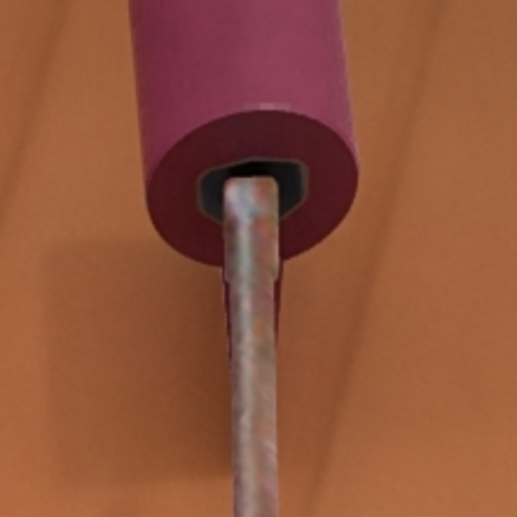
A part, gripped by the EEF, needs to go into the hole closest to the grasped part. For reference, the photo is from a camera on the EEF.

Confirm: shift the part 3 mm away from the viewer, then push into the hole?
Not yet. Tilt the part's rear end 4.3° to the right, pivoting on its leading end. Then make that move, and slide it straight in.

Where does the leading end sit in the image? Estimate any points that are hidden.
(250, 183)

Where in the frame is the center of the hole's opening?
(252, 196)

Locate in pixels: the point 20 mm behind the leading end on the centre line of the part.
(253, 375)

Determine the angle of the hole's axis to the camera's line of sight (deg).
51.2

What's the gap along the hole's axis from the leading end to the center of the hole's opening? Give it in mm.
1 mm

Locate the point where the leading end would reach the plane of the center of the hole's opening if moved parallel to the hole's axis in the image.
(249, 170)
